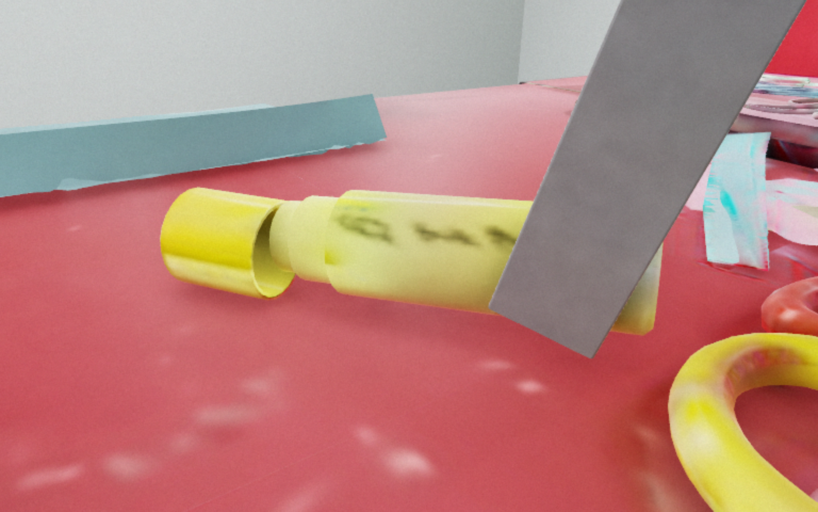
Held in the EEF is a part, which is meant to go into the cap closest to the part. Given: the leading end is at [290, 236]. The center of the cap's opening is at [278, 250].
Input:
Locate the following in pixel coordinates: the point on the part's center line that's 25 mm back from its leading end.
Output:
[384, 245]
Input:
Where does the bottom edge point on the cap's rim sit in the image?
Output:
[270, 294]
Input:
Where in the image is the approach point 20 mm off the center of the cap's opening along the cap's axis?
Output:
[354, 264]
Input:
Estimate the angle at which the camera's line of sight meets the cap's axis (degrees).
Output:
59
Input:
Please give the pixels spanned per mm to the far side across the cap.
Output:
2.2
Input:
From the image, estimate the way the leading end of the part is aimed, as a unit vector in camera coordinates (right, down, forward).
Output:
[-0.92, -0.10, 0.37]
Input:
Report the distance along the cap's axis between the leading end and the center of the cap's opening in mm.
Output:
1.2 mm
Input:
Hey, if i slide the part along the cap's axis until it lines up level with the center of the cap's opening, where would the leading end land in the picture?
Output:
[286, 235]
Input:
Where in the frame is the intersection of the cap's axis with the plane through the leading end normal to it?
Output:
[283, 251]
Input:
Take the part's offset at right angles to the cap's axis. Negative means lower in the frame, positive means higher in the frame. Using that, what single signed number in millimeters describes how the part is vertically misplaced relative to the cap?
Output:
+3.9 mm
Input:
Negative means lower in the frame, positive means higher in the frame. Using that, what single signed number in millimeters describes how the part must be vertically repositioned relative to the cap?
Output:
-3.9 mm
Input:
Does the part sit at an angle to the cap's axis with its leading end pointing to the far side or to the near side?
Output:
far side
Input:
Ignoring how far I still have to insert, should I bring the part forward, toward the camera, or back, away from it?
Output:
I should bring it forward.
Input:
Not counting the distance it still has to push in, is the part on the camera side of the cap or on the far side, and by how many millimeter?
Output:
On the far side, 2.1 mm.
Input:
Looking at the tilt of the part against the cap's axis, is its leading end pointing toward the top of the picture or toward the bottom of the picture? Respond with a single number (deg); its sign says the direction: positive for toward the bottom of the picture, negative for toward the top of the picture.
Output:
3
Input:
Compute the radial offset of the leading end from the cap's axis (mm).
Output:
4.4
